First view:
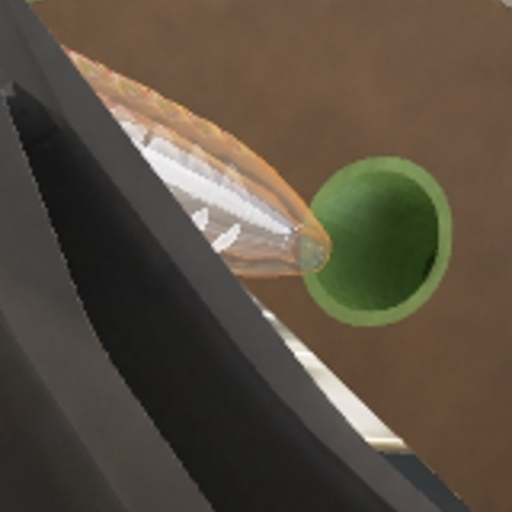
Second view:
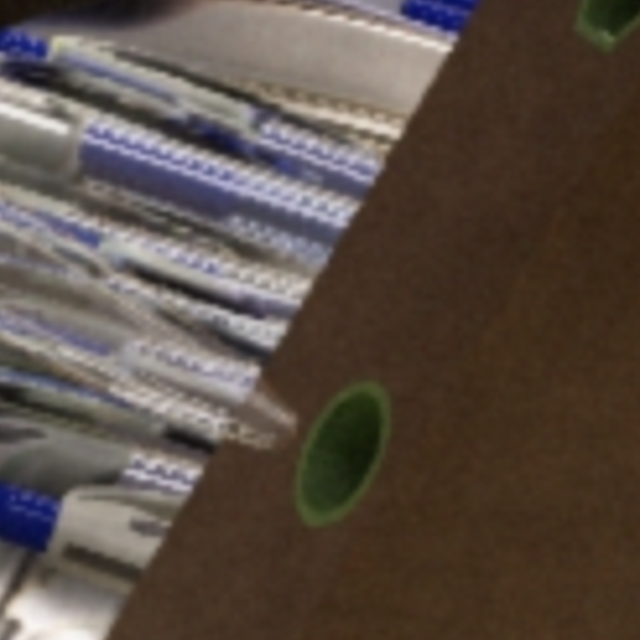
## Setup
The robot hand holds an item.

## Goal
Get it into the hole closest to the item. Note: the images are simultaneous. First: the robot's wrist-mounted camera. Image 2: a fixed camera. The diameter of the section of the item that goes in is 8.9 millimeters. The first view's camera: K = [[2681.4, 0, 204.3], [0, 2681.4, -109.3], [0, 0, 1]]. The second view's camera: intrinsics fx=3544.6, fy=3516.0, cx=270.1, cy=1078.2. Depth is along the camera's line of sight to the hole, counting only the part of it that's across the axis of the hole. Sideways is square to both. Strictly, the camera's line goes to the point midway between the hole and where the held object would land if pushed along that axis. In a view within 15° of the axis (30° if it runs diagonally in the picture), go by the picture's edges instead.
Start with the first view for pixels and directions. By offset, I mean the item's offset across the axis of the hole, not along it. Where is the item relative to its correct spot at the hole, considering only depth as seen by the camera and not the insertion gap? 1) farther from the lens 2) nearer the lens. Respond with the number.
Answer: 1
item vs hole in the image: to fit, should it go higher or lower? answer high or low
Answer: high
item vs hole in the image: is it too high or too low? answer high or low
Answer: low
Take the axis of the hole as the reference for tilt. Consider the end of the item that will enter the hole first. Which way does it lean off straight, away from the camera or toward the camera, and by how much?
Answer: Away from the camera, 4°
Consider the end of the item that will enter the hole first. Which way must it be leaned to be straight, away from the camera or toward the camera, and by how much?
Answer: Toward the camera, 4°
